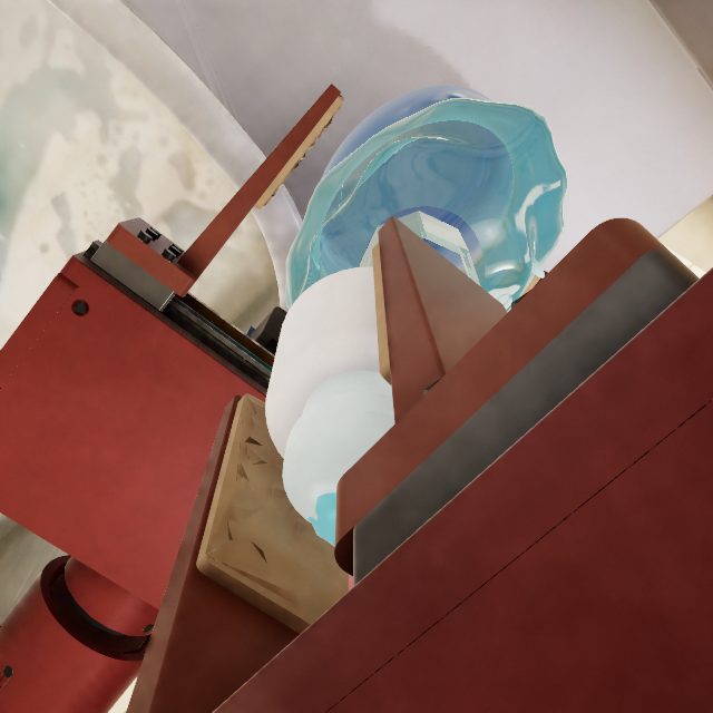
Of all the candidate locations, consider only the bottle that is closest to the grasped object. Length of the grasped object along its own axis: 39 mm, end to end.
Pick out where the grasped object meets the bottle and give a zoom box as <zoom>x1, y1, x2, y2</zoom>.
<zoom>110, 150, 520, 560</zoom>
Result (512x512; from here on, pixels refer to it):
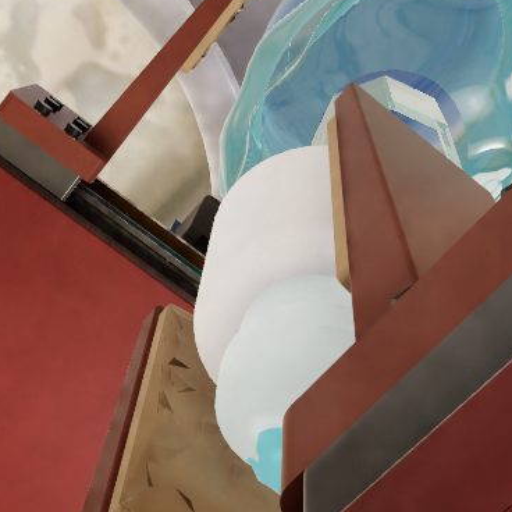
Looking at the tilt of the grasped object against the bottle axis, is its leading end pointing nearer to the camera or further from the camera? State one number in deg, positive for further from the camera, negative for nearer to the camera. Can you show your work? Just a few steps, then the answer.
If it were straight, the grasped object would be seen about 22° from end-on
It's seen about 27° from end-on
Its tail end leans 27 - 22 = 5° further from the camera, so its leading end points nearer to the camera
So: -5
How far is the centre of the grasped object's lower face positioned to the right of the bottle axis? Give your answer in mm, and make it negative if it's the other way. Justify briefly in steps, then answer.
Leading end at [323, 251], bottle at [387, 177]
Gap along the axis ≈ 28.2 mm
Pushed straight on, it lands at [324, 187]
Its miss has a component of 64.3 px to the left
Scale that way ≈ 6.08 px/mm
Offset = 64.3 / 6.08 = 10.6 mm
So: -10.6
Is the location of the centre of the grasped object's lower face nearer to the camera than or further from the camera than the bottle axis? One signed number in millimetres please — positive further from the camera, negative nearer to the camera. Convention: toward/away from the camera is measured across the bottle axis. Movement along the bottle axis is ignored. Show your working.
Leading end at [323, 251], bottle at [387, 177]
Gap along the axis ≈ 28.2 mm
Pushed straight on, it lands at [324, 187]
Its miss has a component of 3.8 px further from the camera
Scale that way ≈ 5.79 px/mm
Offset = 3.8 / 5.79 = 0.7 mm
So: 0.7
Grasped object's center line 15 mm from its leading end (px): [323, 308]
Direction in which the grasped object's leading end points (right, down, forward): [0.01, -0.47, 0.88]
